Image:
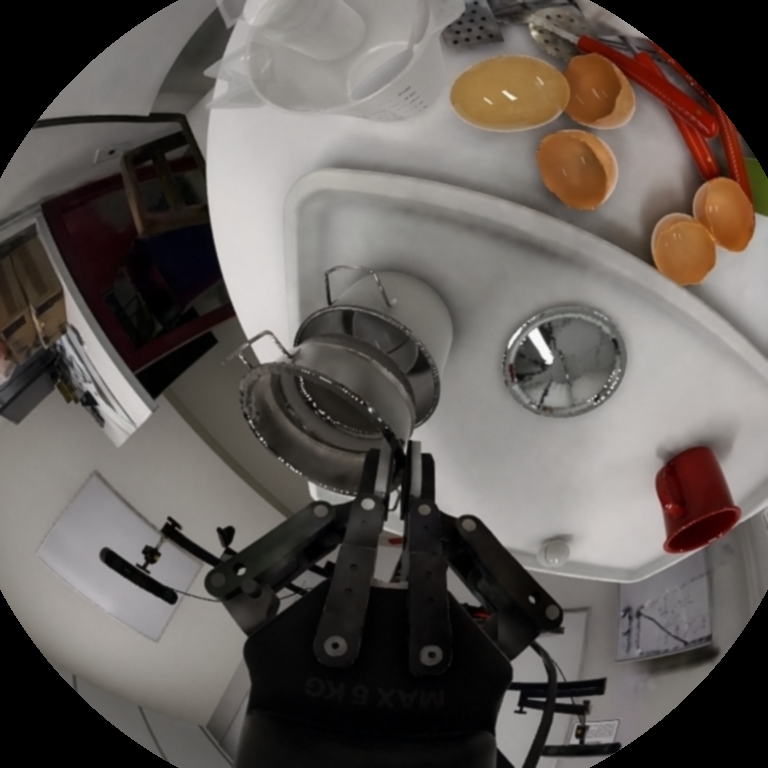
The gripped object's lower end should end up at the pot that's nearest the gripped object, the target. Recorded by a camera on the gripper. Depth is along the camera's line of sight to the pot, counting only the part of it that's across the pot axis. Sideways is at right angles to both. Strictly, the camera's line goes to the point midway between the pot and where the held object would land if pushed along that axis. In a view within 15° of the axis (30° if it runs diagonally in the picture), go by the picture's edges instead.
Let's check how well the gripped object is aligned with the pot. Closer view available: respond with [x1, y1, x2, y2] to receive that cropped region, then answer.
[270, 260, 500, 490]
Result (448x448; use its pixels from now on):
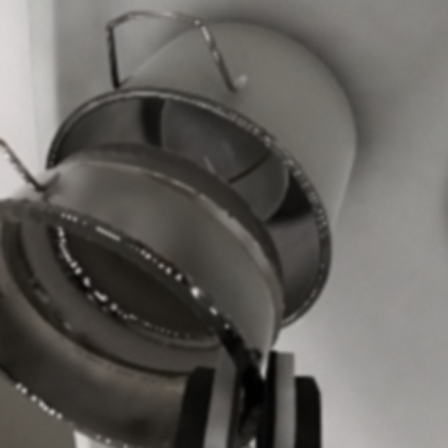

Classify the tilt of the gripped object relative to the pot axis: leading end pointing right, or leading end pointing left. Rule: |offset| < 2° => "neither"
neither

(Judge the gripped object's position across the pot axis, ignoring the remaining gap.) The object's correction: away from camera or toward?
Toward the camera.

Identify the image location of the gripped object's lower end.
(159, 252)

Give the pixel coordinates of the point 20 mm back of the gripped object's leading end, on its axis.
(131, 295)

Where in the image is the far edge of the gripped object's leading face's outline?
(120, 314)

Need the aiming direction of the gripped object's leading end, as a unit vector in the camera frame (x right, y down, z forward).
[0.34, -0.61, 0.72]

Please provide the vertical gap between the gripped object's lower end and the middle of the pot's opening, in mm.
3

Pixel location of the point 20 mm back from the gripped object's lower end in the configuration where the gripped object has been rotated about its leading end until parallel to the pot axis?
(132, 295)

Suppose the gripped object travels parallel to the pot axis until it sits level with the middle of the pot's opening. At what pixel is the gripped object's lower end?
(163, 245)
